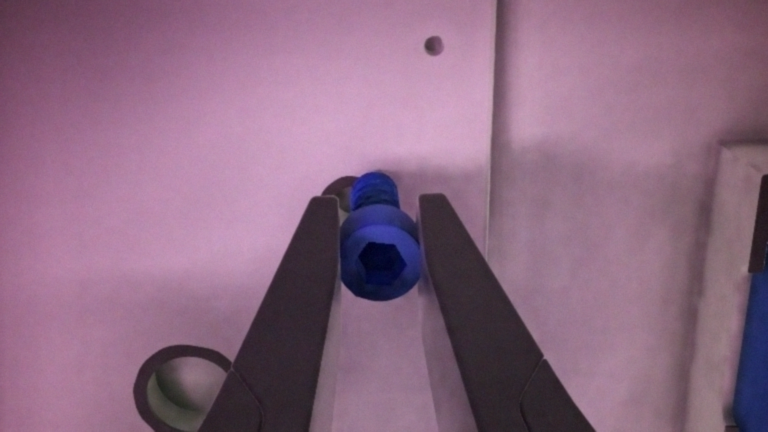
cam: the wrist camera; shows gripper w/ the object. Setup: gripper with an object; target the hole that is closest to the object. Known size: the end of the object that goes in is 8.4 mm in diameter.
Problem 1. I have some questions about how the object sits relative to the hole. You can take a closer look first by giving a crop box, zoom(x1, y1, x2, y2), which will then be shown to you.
zoom(300, 130, 460, 290)
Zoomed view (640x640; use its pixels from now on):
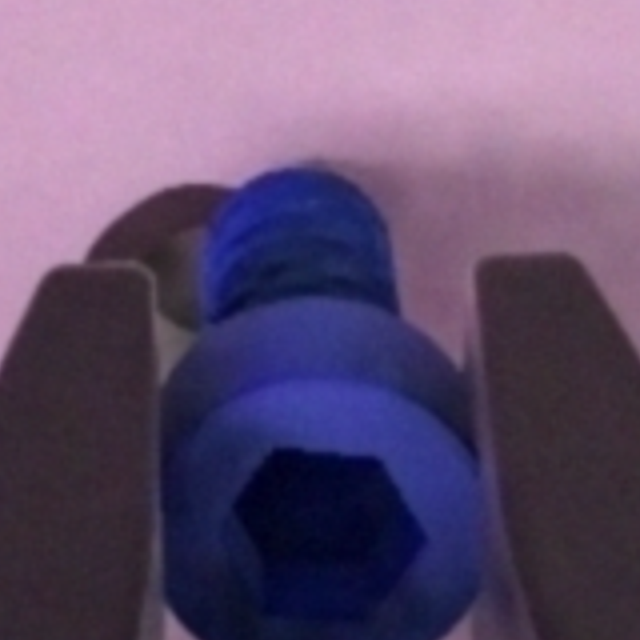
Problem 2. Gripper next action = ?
Swing the object's back end 3° nearer to the camera, pivoting on its leading end. Move the object 3 mm to the left and 4 mm further from the camera. Then slide it straight in.
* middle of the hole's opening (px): (219, 318)
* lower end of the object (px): (296, 250)
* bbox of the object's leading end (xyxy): [202, 162, 389, 336]
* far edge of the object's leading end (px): (297, 337)
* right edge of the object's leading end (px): (391, 248)
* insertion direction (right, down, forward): [-0.02, -0.35, 0.94]
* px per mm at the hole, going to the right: 22.5
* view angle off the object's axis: 22°
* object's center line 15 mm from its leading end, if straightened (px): (301, 370)
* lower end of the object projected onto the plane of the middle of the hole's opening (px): (295, 242)
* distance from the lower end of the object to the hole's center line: 5 mm
